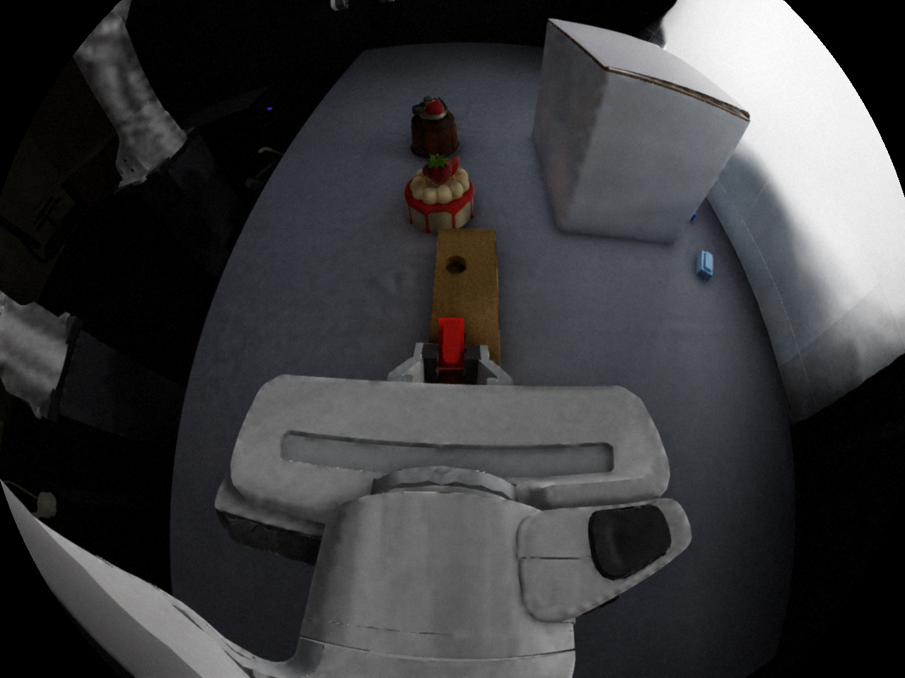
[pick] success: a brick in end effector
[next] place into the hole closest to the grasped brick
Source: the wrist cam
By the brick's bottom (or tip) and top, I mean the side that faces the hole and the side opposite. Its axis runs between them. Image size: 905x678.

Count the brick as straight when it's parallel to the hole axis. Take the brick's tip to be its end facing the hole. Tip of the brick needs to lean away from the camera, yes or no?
No

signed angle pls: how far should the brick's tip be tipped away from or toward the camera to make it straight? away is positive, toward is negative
-13°
